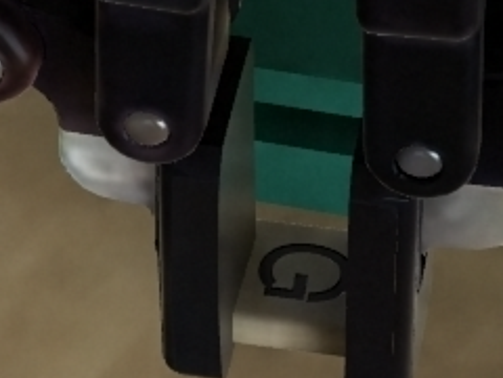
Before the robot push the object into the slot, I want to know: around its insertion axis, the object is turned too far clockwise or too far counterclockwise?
Too far counterclockwise
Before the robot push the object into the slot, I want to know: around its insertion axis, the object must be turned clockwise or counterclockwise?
Clockwise
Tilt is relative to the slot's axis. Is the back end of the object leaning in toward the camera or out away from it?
toward
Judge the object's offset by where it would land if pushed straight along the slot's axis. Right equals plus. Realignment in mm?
-2.4 mm
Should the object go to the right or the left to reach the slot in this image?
The left
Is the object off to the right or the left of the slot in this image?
The right
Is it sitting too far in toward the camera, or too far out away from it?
Too far in toward the camera
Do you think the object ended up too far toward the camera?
Yes
